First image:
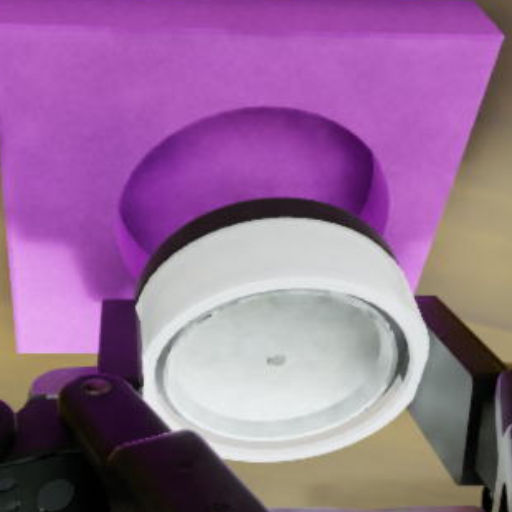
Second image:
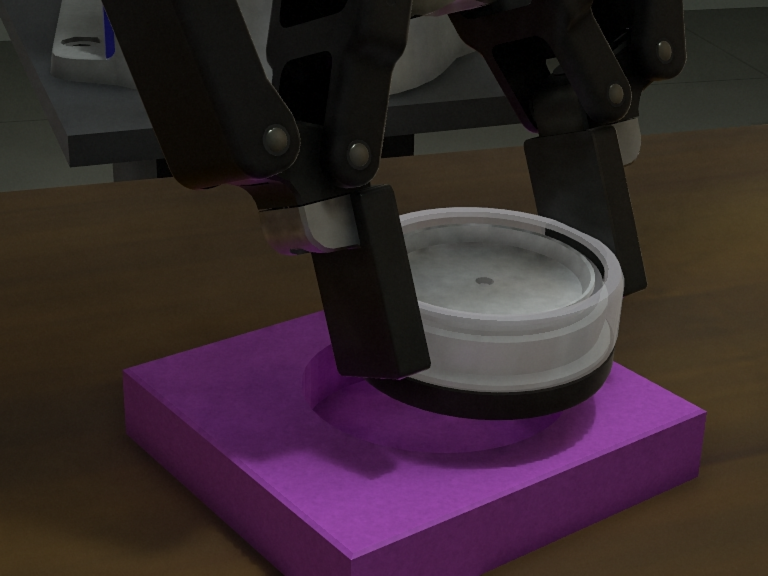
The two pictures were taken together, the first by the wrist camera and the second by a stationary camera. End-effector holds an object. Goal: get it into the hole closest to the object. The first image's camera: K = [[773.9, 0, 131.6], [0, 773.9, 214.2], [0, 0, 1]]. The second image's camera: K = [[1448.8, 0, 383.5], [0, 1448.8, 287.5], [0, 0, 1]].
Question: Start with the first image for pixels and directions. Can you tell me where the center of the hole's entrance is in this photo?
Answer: x=251, y=224
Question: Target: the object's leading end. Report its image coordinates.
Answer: x=263, y=297
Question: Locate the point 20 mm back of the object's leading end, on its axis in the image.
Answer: x=278, y=368
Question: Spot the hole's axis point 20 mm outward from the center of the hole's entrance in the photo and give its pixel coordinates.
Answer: x=264, y=286
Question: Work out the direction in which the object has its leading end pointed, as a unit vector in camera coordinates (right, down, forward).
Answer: [-0.02, -0.64, 0.77]
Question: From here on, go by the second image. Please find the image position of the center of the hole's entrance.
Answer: x=434, y=382
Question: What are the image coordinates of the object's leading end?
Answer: x=478, y=353
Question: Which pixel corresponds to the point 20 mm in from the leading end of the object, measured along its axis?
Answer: x=485, y=271
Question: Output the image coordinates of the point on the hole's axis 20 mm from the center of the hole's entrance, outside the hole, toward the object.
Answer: x=438, y=303
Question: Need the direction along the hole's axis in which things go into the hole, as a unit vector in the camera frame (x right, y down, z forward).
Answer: [-0.02, 0.91, 0.42]
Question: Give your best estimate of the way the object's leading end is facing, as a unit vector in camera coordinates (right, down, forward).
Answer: [-0.04, 0.90, 0.44]
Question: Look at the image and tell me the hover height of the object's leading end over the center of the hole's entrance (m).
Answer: 0.012 m
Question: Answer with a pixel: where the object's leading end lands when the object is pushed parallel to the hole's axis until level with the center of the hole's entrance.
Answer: x=476, y=399
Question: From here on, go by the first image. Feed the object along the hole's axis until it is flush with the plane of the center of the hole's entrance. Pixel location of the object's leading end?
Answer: x=256, y=262
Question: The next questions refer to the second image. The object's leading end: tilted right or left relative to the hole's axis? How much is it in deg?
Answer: Left, 1°
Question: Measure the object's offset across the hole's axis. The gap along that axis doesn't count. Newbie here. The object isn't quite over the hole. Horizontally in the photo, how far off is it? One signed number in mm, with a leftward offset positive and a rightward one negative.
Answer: -9 mm
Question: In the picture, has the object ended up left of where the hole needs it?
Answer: No
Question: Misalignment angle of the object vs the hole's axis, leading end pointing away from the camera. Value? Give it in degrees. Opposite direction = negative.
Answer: 1
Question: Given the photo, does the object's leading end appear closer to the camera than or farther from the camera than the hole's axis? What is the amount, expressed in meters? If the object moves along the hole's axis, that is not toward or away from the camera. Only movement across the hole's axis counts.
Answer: Closer, 0.007 m
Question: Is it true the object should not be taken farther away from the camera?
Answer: No
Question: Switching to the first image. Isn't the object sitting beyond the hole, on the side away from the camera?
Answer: Yes
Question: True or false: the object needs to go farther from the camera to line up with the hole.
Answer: False
